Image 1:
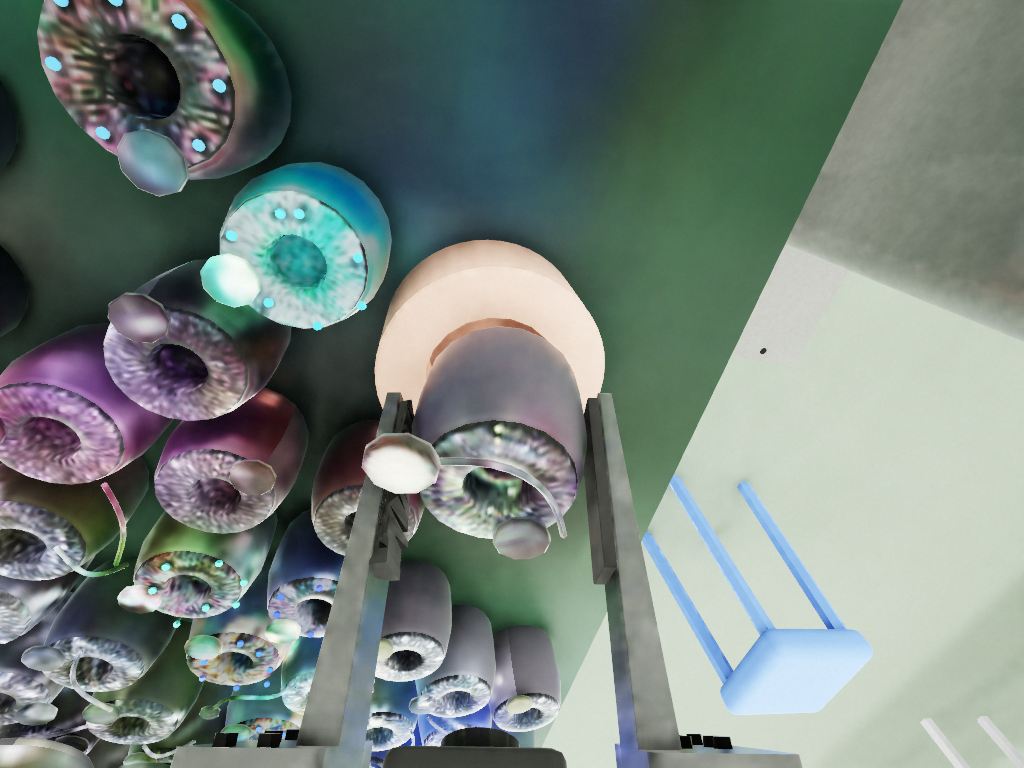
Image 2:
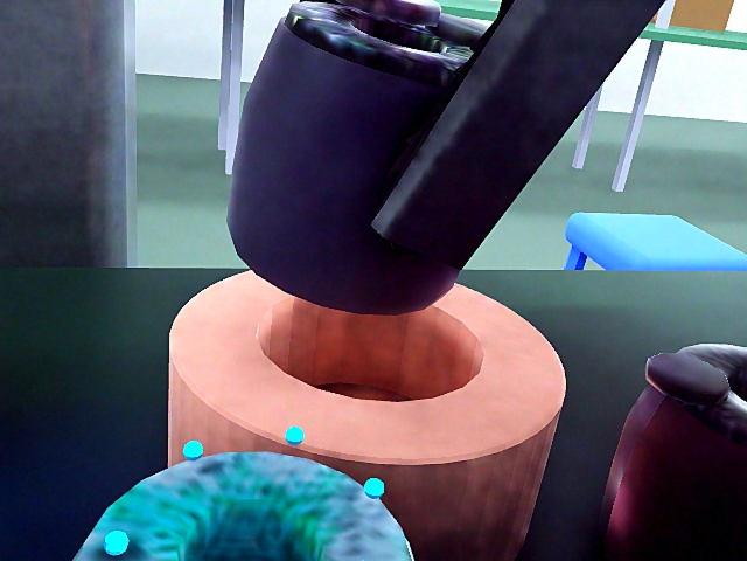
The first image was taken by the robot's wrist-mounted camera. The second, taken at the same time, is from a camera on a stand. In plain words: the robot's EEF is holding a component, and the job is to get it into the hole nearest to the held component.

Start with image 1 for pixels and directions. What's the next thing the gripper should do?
Tilt the component's back end 8° to the right and 3° nearer to the camera, pivoting on its leading end. Move the component 2.7 mm to the left and 9.2 mm further from the camera. Then guide it straight in.
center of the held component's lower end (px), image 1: (502, 387)
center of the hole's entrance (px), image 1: (493, 380)
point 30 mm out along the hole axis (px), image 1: (501, 424)
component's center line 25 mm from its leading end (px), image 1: (499, 435)
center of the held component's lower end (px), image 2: (341, 253)
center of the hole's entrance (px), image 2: (370, 337)
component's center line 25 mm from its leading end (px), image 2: (371, 144)
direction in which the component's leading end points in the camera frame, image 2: [-0.25, 0.85, 0.47]
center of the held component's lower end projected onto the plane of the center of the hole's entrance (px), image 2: (331, 339)
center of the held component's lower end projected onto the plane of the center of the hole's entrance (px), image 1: (496, 358)
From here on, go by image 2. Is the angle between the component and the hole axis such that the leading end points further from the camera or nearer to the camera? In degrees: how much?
5° further
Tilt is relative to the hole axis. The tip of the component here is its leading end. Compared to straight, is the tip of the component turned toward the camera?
No
